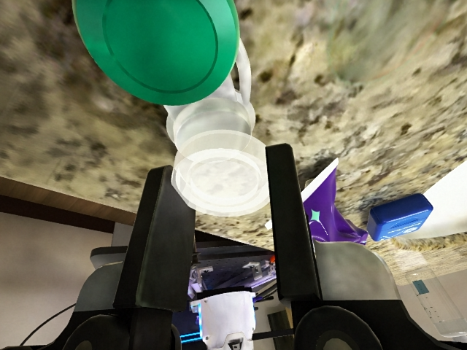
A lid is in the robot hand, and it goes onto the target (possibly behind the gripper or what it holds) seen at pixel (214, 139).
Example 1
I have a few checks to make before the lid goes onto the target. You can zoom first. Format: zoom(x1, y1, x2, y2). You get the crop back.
zoom(130, 80, 290, 240)
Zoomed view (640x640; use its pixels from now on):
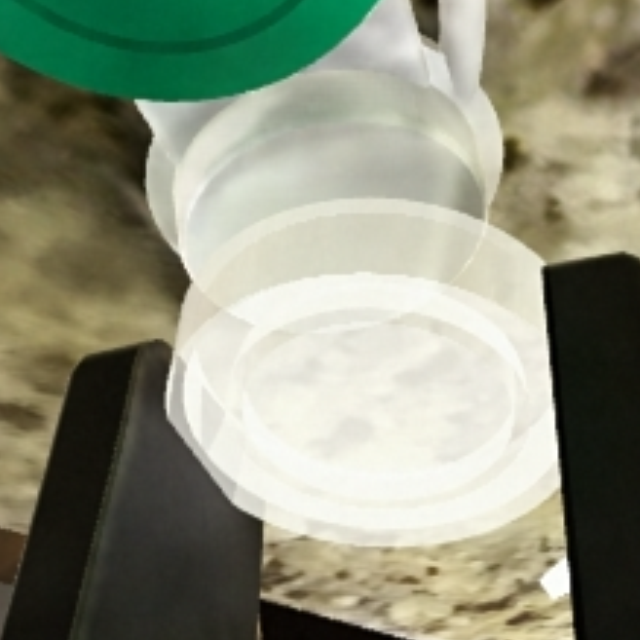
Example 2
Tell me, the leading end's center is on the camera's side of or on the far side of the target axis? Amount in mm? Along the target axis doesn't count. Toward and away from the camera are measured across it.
2.3 mm to the far side
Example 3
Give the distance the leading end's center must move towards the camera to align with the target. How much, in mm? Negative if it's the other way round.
2.3
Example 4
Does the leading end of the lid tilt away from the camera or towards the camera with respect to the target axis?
away
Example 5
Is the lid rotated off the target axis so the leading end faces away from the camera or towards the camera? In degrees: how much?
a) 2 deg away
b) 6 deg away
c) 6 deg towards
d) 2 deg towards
b
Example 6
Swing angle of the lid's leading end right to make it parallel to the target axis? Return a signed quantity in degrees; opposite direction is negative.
-11
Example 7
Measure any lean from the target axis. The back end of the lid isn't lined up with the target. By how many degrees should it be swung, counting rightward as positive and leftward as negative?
+11°
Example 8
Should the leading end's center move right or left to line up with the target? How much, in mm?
1.8 mm left
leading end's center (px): (382, 361)
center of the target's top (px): (337, 238)
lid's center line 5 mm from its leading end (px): (379, 408)
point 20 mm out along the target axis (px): (370, 426)
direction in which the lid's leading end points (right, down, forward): [0.02, -0.73, 0.68]
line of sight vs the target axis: 43 deg
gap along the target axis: 12.4 mm
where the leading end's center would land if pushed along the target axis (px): (361, 253)
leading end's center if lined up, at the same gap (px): (356, 347)
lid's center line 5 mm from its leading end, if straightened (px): (392, 411)
